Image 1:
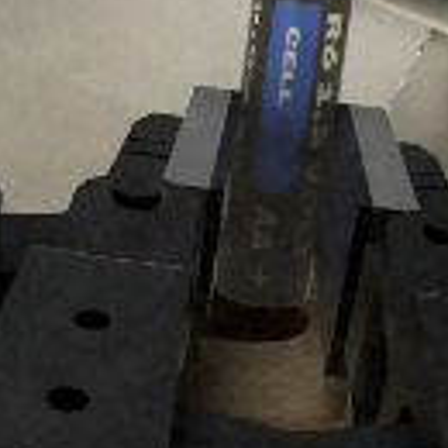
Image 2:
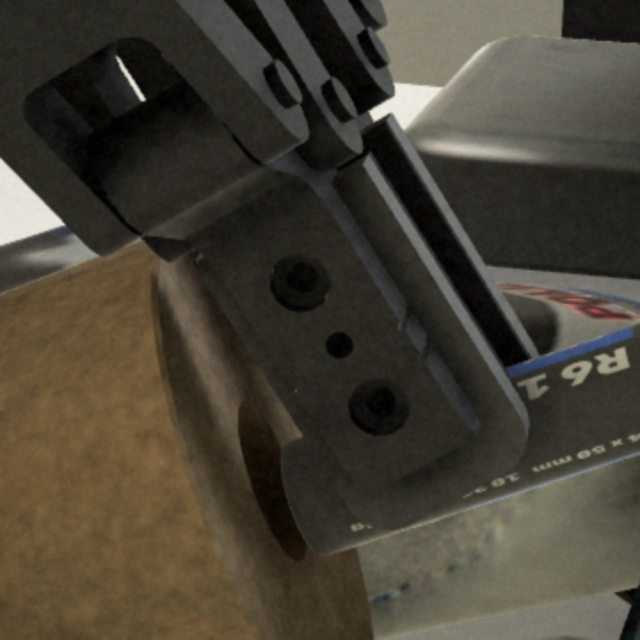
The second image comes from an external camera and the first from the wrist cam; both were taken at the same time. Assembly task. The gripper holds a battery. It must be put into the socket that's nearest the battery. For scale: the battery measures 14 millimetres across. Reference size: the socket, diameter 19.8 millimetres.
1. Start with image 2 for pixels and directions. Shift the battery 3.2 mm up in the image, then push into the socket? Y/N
Yes. It's already straight, so go ahead.
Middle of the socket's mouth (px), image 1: [241, 314]
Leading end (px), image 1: [259, 297]
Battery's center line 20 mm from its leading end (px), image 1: [279, 167]
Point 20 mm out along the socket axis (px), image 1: [257, 184]
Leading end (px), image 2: [294, 502]
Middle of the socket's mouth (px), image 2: [272, 481]
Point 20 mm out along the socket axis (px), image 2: [430, 424]
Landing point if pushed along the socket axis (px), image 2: [278, 508]
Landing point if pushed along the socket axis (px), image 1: [257, 309]
